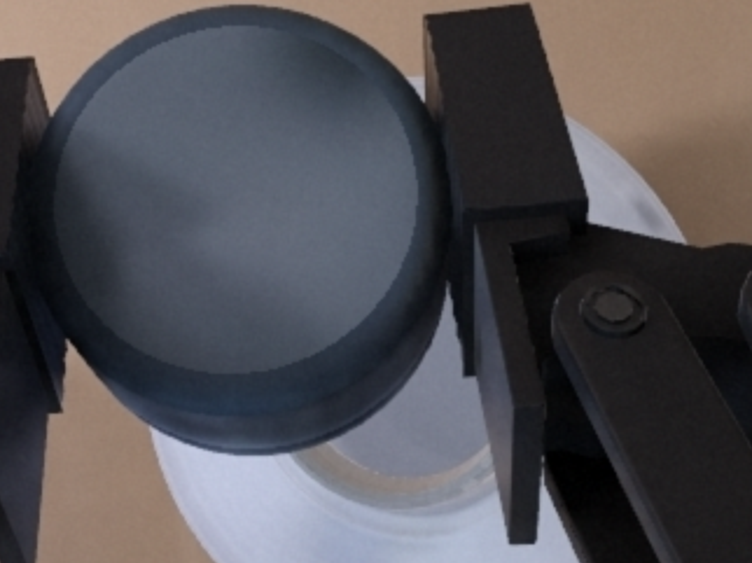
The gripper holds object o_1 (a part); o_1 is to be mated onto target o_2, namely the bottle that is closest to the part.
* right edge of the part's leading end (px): (448, 263)
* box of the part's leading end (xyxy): [68, 85, 448, 456]
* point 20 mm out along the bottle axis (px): (367, 373)

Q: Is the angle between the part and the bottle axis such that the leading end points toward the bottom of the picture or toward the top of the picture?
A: down
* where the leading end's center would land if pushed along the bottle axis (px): (289, 270)

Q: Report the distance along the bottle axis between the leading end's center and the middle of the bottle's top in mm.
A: Unclear when looking along the axis: roughly 12 to 26 mm. A look from the side would help.
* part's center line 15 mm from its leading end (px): (236, 202)

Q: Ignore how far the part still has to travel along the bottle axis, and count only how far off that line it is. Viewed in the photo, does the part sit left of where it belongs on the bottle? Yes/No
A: Yes

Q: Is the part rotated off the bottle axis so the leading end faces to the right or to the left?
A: left

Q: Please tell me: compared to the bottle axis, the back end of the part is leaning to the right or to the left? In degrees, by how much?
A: right, 5 degrees
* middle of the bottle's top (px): (391, 367)
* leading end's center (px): (254, 261)
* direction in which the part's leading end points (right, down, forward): [0.12, 0.41, 0.90]

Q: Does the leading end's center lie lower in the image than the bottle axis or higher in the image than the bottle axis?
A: higher

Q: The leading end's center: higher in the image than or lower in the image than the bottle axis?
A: higher
